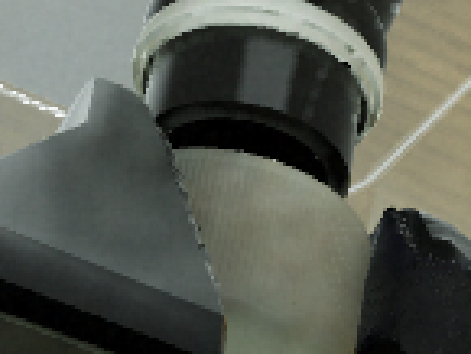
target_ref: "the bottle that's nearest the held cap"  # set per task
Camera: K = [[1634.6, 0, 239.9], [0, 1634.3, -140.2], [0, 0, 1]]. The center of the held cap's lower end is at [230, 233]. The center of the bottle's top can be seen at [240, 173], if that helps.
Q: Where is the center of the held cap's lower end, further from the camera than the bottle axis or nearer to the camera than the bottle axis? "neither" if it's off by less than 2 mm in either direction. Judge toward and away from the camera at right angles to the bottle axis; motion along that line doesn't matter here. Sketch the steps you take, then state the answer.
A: Leading end at [230, 233], bottle at [240, 173]
Gap along the axis ≈ 9.6 mm
Pushed straight on, it lands at [244, 158]
Its miss has a component of 15.7 px nearer to the camera
Scale that way ≈ 5.35 px/mm
Offset = 15.7 / 5.35 = 2.9 mm
Answer: Nearer
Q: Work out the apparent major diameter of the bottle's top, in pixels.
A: 221
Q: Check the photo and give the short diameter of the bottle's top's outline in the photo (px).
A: 128
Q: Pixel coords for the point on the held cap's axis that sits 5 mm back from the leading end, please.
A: [222, 274]
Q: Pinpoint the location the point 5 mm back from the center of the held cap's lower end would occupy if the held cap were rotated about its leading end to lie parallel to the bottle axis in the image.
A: [222, 274]
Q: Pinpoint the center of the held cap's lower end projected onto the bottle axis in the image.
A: [226, 248]
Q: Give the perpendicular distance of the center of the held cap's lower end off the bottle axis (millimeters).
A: 2.9
